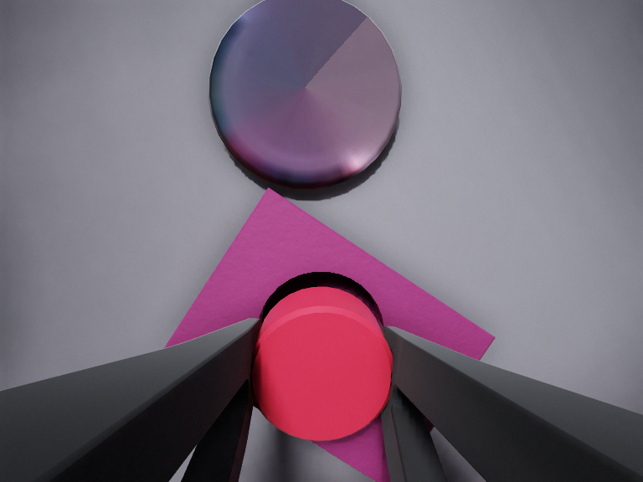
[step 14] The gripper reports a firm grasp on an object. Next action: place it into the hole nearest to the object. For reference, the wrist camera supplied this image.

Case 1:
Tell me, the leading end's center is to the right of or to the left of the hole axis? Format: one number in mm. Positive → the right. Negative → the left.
-0.3
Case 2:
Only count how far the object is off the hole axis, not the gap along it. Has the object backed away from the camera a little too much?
Yes
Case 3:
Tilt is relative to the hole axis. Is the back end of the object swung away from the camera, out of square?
Yes
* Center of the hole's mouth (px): (320, 335)
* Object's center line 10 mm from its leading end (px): (321, 368)
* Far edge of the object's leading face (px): (324, 403)
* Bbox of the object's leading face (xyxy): [258, 286, 382, 403]
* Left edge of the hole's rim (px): (256, 339)
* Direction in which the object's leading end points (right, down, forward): [-0.03, -0.16, 0.99]
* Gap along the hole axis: 3.3 mm
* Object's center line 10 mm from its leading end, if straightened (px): (321, 363)
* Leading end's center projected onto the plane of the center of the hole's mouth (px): (319, 341)
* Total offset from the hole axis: 1.8 mm
